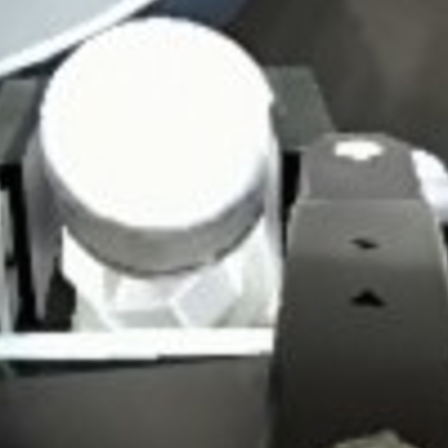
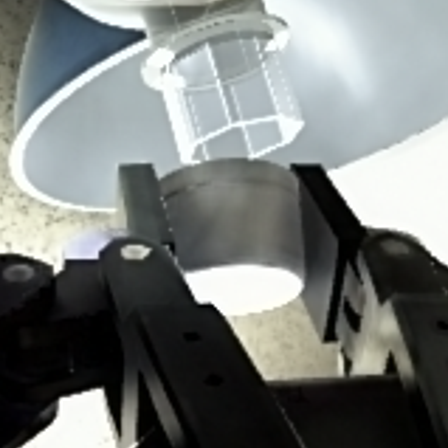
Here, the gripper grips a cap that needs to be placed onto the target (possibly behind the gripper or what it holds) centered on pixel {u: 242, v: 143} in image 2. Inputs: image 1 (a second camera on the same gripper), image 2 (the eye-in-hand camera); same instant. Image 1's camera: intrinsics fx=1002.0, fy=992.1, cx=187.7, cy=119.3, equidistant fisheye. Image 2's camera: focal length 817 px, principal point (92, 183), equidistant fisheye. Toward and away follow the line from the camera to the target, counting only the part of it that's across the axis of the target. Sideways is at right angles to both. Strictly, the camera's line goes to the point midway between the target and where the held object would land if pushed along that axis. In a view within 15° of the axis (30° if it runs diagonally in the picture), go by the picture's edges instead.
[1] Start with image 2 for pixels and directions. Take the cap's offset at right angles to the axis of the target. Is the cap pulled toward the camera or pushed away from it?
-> pushed
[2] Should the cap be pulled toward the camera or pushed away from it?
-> pulled
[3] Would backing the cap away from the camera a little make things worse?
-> Yes
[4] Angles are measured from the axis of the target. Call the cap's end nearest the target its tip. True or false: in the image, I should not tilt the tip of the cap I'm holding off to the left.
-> False
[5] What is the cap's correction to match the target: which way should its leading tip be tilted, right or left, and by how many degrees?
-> Left, 8.6 degrees
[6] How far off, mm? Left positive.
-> 6.6 mm
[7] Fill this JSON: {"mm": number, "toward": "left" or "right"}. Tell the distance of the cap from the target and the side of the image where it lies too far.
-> {"mm": 6.6, "toward": "left"}
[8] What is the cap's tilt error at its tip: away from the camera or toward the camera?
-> The tip is off by 12.2° away from the camera.
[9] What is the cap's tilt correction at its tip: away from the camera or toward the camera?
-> The tip needs 12.2° toward the camera.
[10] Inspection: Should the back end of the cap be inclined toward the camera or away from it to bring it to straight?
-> The back end should be inclined 12.2° away from the camera.
